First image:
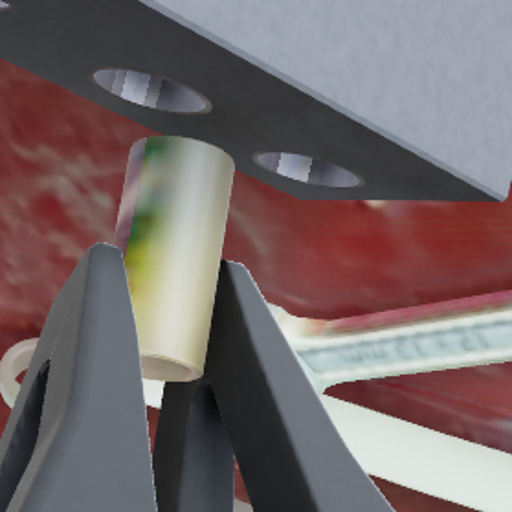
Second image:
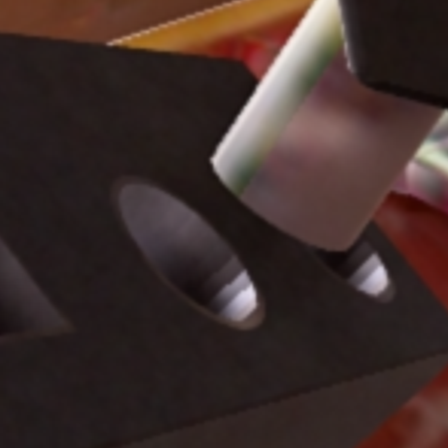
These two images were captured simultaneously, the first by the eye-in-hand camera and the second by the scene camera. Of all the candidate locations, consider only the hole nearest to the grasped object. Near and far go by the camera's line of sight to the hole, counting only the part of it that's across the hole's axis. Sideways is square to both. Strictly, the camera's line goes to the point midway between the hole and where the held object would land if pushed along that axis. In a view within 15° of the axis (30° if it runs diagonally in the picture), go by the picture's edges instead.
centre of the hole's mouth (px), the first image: (149,91)
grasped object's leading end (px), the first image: (182,157)
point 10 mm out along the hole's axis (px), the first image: (128,169)
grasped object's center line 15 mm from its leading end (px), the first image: (163,271)
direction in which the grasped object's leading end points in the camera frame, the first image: [0.15, -0.94, 0.29]
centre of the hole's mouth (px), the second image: (189,251)
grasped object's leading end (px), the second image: (281,201)
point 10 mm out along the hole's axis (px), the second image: (277,165)
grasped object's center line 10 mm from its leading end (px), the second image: (350,101)
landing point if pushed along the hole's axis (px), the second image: (233,248)
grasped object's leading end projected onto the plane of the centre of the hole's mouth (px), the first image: (194,114)
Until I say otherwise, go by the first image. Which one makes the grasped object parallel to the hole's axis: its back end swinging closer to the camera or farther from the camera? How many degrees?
10° farther
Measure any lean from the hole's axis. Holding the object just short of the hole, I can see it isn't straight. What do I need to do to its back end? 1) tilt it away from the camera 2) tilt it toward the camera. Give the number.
1
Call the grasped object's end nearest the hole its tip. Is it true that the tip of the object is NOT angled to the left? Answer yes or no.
no
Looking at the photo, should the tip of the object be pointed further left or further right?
It should be pointed further right.
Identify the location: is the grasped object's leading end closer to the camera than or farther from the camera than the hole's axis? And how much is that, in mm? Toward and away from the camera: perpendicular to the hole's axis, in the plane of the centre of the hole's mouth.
4.6 mm farther
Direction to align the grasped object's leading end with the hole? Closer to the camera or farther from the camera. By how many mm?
4.6 mm closer
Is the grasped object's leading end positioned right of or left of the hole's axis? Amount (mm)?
6.0 mm right
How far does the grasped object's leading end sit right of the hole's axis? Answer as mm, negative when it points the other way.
+6.0
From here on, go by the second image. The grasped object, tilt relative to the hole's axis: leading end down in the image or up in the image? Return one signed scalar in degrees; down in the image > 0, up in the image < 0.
+11
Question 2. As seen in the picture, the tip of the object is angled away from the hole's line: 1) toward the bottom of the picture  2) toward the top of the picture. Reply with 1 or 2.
1
